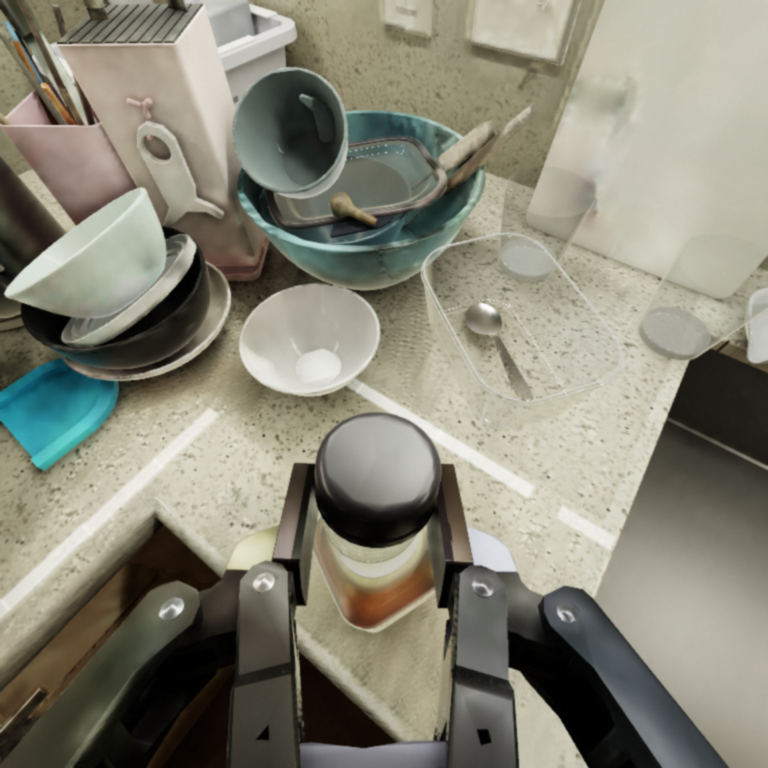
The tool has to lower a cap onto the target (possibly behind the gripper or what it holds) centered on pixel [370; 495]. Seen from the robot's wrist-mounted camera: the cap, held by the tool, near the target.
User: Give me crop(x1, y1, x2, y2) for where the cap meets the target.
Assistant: crop(270, 380, 490, 600)
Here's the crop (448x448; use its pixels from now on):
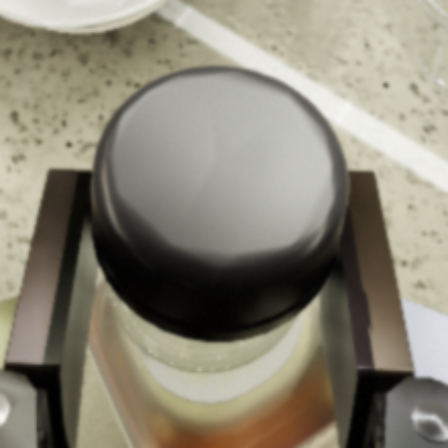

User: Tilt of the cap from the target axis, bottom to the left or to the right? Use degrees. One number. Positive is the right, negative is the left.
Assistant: -7

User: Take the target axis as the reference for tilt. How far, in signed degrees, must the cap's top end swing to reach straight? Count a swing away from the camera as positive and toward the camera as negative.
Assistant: -11°
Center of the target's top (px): [205, 235]
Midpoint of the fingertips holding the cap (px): [215, 204]
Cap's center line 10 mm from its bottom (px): [218, 181]
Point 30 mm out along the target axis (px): [194, 170]
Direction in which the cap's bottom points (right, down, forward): [-0.06, 0.70, 0.71]
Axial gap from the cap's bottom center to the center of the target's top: 10.0 mm
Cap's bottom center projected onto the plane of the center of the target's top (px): [217, 234]
